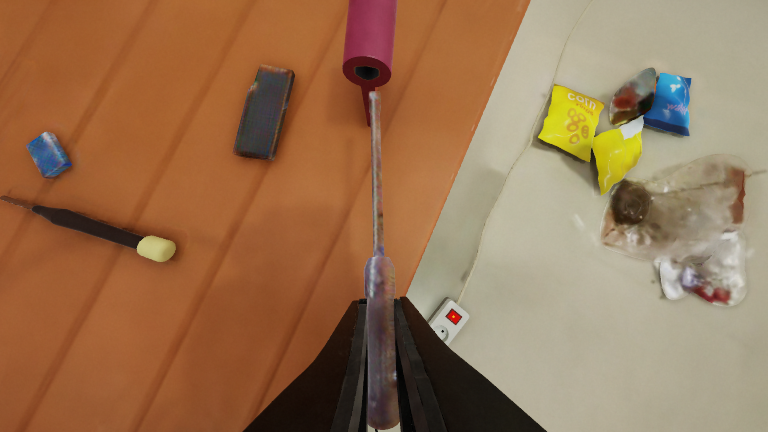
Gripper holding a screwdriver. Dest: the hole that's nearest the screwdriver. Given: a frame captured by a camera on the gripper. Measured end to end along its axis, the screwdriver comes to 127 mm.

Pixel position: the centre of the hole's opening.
(366, 73)

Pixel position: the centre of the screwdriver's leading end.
(374, 92)

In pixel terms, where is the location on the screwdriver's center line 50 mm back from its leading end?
(377, 199)

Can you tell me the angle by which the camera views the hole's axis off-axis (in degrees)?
56.6°

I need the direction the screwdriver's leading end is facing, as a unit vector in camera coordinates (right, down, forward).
[-0.03, -0.97, 0.24]

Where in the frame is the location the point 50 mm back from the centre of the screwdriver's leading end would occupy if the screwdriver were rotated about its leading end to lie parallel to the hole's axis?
(364, 203)

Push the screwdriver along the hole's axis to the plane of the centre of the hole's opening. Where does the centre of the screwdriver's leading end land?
(375, 78)

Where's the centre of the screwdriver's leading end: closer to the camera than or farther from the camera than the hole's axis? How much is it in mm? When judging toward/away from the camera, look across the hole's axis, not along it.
farther, 2.5 mm

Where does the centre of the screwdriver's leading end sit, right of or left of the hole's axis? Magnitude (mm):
right, 4.1 mm

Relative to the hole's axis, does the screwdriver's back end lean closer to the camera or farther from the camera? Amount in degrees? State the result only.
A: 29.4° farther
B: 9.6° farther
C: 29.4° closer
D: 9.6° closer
D

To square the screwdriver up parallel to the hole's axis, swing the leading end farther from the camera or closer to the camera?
closer
